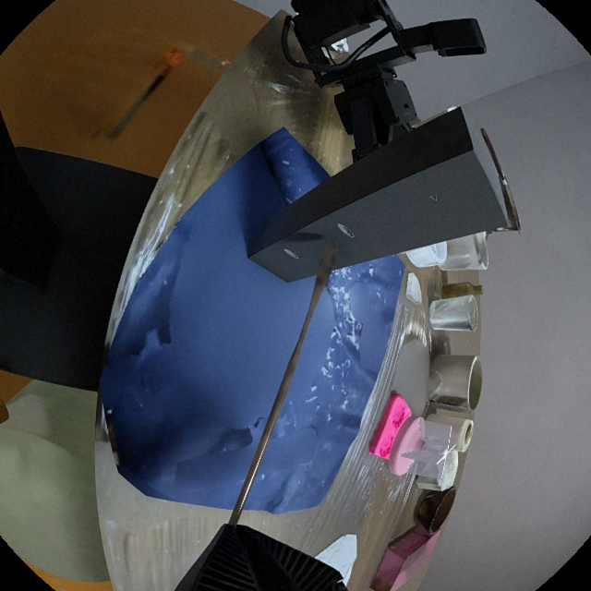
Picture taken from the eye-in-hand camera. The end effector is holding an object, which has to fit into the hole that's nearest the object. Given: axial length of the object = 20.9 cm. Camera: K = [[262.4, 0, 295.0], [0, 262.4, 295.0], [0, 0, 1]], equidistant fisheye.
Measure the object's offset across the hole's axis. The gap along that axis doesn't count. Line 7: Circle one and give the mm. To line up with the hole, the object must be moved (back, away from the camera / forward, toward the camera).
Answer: Forward, toward the camera, 6.5 mm

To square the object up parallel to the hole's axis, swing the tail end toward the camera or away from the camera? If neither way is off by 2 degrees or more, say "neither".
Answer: neither

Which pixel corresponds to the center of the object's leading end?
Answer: x=334, y=241

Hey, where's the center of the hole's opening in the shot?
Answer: x=346, y=230

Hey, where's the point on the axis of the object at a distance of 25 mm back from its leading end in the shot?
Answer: x=321, y=280

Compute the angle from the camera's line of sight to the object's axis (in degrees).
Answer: 55

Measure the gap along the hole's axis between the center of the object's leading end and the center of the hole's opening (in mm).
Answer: 4.6

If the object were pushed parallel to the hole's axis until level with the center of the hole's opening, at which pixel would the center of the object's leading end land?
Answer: x=336, y=235

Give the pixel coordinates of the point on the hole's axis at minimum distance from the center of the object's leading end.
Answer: x=344, y=237
